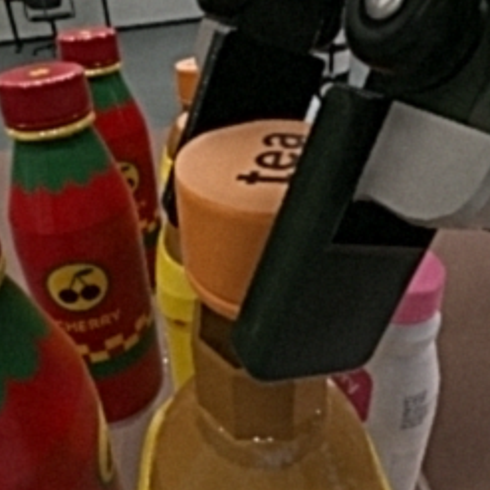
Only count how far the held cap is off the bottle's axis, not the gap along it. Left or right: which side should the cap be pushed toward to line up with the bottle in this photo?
left

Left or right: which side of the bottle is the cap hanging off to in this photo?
right

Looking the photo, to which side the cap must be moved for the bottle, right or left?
Left

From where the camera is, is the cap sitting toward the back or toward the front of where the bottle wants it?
back

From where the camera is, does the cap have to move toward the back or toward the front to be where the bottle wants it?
front

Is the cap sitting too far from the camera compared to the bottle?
Yes
